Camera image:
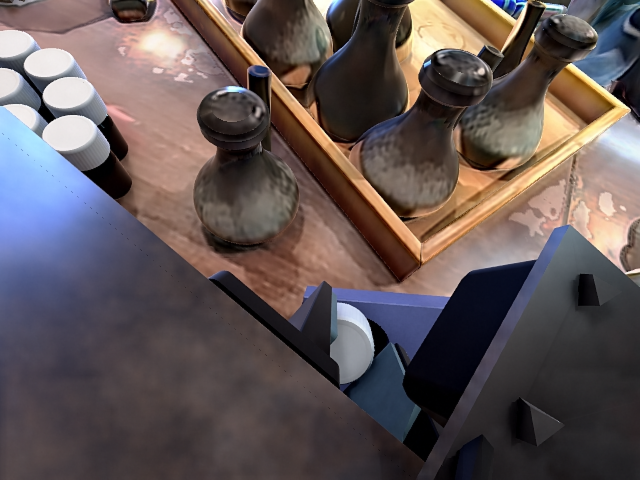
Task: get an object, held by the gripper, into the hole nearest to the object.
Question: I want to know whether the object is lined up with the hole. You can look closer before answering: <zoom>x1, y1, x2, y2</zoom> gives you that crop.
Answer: <zoom>230, 230, 410, 410</zoom>
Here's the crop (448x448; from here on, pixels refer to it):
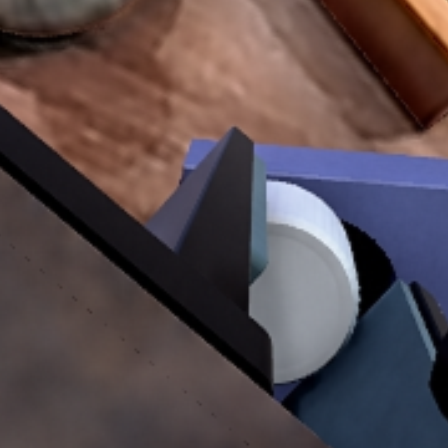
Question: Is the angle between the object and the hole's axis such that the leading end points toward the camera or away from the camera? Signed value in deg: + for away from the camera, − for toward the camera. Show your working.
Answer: If it were straight, the object would be seen about 27° from end-on
It's seen about 22° from end-on
Its rear end leans 27 - 22 = 5° toward the camera, so its leading end points away from the camera
Answer: 5
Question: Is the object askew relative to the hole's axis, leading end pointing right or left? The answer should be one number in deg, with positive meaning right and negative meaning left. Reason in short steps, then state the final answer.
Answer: Leading end at (268, 260)
10 mm back along its center line: (268, 286)
If it were straight, that would be at (266, 291)
The difference has a component of 1.7 px right
At about 6.56 px/mm, that's 1.7 / 6.56 = 0.3 mm
Its rear end leans asin(0.3 / 10) = 2° that way, so its leading end points left
Answer: -2
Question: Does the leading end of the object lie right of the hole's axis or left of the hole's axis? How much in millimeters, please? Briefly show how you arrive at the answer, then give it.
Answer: Leading end at (268, 260), hole at (309, 296)
Gap along the axis ≈ 6.2 mm
Pushed straight in, it lands at (269, 243)
Its miss has a component of 40.5 px left
Scale that way ≈ 5.79 px/mm
Offset = 40.5 / 5.79 = 7.0 mm
Answer: 7.0 mm left
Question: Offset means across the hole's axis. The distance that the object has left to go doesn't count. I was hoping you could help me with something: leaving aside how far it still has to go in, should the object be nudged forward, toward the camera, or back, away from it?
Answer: back
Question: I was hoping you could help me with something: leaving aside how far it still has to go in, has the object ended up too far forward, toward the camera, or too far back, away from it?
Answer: forward
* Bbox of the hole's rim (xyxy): [221, 213, 399, 375]
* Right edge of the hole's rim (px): (399, 298)
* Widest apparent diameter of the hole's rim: 178 px
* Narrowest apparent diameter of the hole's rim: 161 px
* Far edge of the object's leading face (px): (269, 339)
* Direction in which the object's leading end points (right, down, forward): [0.05, -0.10, 0.99]
